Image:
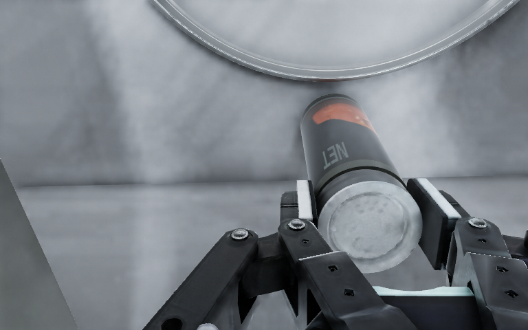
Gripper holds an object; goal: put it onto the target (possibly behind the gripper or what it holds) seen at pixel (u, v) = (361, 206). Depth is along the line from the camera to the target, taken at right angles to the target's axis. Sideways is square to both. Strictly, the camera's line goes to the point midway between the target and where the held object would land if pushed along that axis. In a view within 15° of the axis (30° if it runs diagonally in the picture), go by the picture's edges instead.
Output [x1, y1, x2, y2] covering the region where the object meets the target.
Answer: [260, 100, 450, 290]
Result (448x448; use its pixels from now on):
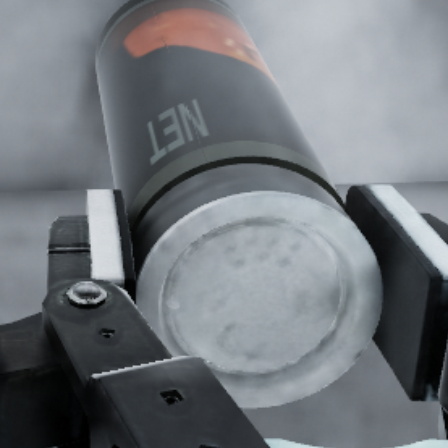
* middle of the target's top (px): (238, 251)
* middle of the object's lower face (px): (240, 269)
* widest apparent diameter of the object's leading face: 232 px
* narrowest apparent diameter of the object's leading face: 199 px
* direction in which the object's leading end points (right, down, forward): [0.04, -0.36, 0.93]
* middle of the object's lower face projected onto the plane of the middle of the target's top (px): (235, 253)
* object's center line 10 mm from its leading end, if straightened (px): (252, 306)
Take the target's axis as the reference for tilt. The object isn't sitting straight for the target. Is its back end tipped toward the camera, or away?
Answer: Toward
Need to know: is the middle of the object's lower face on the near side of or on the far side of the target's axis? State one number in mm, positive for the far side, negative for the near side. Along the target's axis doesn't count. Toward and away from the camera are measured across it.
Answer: 0.3
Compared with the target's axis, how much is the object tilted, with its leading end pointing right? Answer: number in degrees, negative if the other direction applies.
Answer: -2.9
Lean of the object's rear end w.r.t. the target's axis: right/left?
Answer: right
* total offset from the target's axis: 0.7 mm
